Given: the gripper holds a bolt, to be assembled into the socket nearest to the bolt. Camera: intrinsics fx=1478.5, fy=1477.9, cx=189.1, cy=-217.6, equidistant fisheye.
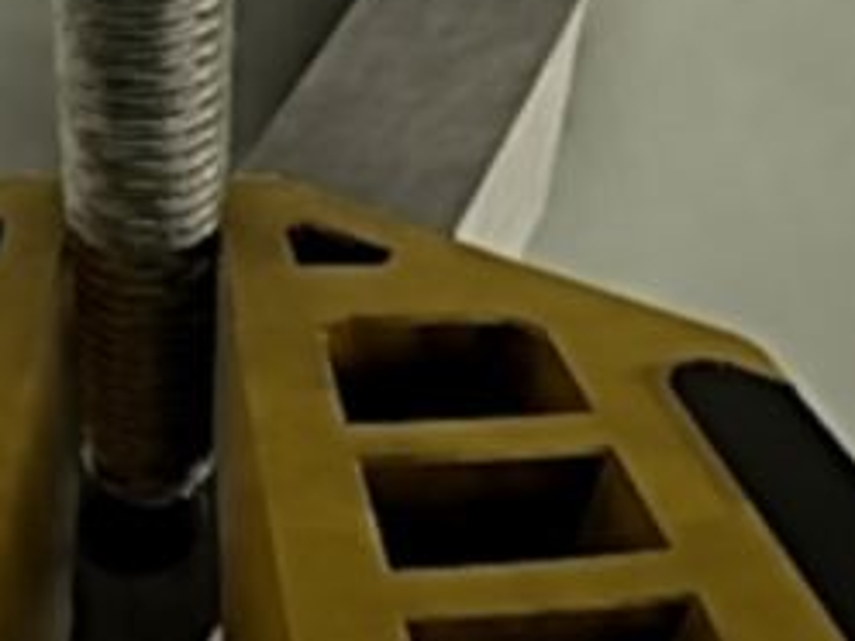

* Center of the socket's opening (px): x=134, y=510
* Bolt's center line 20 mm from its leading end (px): x=146, y=276
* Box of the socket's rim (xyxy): [62, 448, 206, 574]
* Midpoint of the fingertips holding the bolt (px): x=149, y=238
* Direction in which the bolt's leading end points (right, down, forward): [-0.01, 0.87, 0.50]
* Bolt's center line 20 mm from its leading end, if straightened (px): x=124, y=312
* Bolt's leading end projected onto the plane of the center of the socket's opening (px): x=154, y=485
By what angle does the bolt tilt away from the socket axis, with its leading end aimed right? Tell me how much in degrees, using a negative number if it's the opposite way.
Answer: -5
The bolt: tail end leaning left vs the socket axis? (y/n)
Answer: No
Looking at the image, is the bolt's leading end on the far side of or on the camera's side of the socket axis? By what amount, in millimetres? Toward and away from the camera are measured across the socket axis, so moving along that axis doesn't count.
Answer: 1.8 mm to the far side
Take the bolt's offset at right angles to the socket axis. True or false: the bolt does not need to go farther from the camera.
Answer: True
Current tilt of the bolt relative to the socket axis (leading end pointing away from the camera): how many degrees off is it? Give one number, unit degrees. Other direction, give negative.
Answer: -7
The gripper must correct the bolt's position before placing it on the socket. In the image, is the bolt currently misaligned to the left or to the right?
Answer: To the right
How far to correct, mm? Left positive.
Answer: 1.8 mm
